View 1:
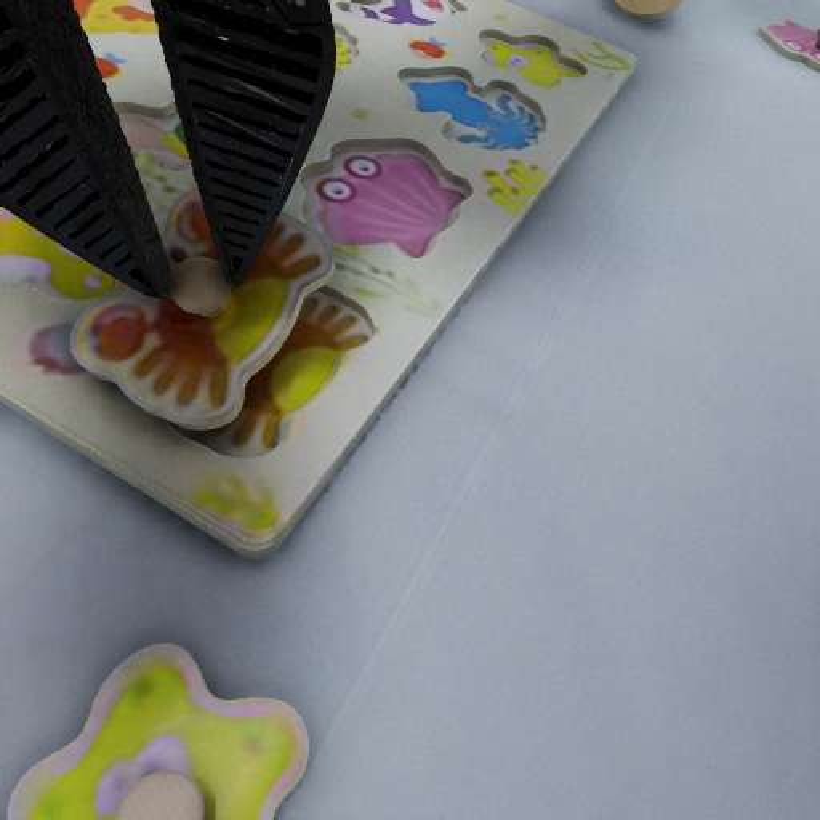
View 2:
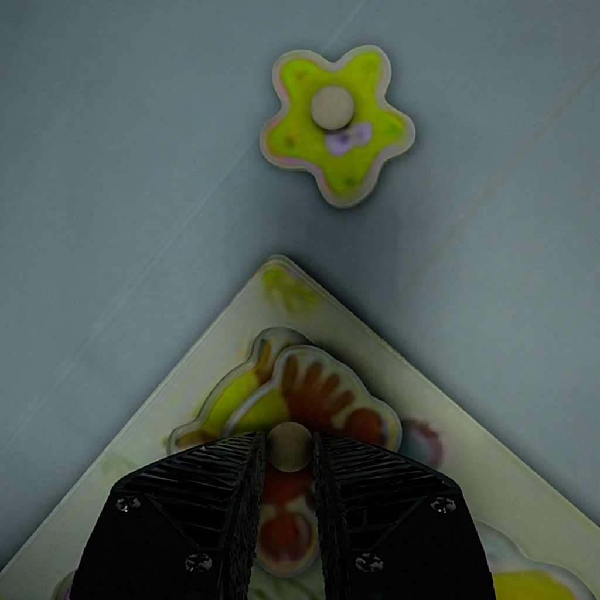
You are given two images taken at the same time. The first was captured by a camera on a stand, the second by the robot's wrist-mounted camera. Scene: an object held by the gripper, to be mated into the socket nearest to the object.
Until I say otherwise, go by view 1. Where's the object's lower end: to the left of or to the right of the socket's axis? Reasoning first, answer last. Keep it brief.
Leading end at [209, 303], socket at [255, 346]
Gap along the axis ≈ 11.5 mm
Pushed straight in, it lands at [214, 334]
Its miss has a component of 38.9 px to the left
Scale that way ≈ 4.03 px/mm
Offset = 38.9 / 4.03 = 9.7 mm
=> left

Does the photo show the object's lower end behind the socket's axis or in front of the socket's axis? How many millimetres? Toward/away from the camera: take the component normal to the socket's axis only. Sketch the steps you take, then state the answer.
View 1: leading end at [209, 303], socket at [255, 346]
View 2: leading end at [293, 457], socket at [267, 433]
Let g be the gap along the axis, d the offset away from view 1's camera, and s the offset to the right in view 1
s ≈ -9.7 mm
In view 1 it looks 10.9 mm out along the axis: 0.64 g + 0.77 d + 0.04 s = 10.9
In view 2 it looks 9.6 mm across the axis (down is positive): 0.83 d - 0.56 s = 9.6
Solving: g = 11.6 mm, d = 5.0 mm
=> behind, 5.0 mm

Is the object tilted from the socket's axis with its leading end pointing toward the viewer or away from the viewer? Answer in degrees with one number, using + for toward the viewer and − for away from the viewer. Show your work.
Leading end at [209, 303]
10 mm back along its center line: [196, 281]
If it were straight, that would be at [203, 273]
The difference has a component of 6.8 px toward the viewer
At about 3.15 px/mm, that's 6.8 / 3.15 = 2.2 mm
Its tail end leans asin(2.2 / 10) = 13° that way, so its leading end points away from the viewer
=> -13

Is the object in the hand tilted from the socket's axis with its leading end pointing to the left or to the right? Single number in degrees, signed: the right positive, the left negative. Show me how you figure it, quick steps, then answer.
Leading end at [209, 303]
10 mm back along its center line: [196, 281]
If it were straight, that would be at [203, 273]
The difference has a component of 8.2 px to the left
At about 4.65 px/mm, that's 8.2 / 4.65 = 1.8 mm
Its tail end leans asin(1.8 / 10) = 10° that way, so its leading end points to the right
=> +10

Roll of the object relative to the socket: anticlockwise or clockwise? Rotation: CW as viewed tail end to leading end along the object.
anticlockwise

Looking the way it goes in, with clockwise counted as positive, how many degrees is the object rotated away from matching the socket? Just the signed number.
-4

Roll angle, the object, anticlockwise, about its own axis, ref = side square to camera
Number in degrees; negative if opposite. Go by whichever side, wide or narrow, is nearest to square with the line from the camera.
+30

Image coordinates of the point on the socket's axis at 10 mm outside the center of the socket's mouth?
[252, 320]

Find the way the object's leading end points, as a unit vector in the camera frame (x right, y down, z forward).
[-0.04, 0.33, 0.94]

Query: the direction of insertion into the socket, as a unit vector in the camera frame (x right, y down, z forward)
[-0.16, 0.55, 0.82]

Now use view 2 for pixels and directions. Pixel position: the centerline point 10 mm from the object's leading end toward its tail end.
[293, 455]

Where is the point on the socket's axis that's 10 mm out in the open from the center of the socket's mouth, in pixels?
[260, 438]

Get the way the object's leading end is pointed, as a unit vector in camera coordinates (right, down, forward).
[-0.01, 0.26, 0.96]

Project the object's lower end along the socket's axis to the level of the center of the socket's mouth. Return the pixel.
[300, 450]

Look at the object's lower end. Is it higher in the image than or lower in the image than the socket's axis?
lower

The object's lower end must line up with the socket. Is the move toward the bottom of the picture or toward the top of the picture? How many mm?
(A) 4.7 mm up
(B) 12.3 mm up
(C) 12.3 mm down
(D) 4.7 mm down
A
